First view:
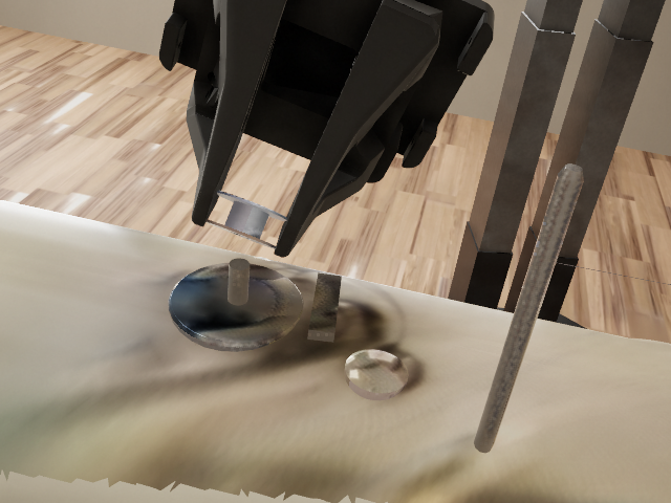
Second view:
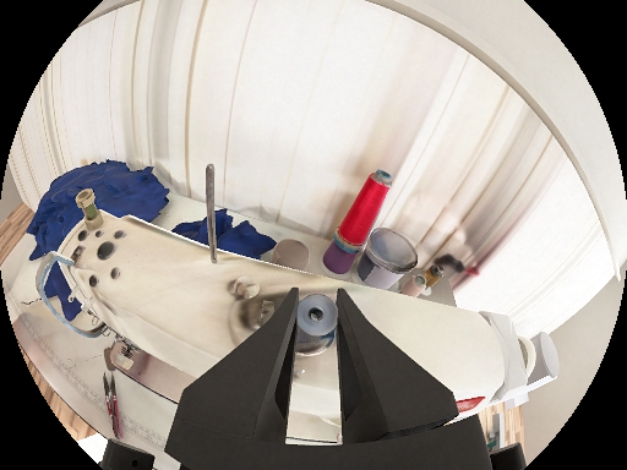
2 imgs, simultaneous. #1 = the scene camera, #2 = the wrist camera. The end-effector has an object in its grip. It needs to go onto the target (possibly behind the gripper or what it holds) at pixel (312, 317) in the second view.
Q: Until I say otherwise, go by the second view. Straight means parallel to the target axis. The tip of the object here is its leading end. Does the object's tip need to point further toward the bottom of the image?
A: Yes
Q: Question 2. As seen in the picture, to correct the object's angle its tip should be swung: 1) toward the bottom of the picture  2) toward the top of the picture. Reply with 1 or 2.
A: 1
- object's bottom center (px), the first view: (240, 235)
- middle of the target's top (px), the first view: (239, 264)
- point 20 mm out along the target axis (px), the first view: (242, 199)
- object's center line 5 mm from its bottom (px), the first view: (247, 218)
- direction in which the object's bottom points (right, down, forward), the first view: [-0.36, 0.93, -0.05]
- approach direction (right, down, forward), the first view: [-0.11, 0.83, 0.55]
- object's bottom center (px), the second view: (317, 312)
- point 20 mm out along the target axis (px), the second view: (323, 301)
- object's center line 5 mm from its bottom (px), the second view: (317, 314)
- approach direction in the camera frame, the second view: [-0.27, 0.70, 0.66]
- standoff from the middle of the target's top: 9 mm
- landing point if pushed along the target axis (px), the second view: (312, 319)
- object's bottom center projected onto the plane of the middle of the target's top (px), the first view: (239, 262)
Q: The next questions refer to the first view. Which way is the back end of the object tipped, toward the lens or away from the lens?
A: Away from the lens
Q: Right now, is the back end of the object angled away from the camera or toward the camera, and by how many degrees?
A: Away from the camera, 34 degrees
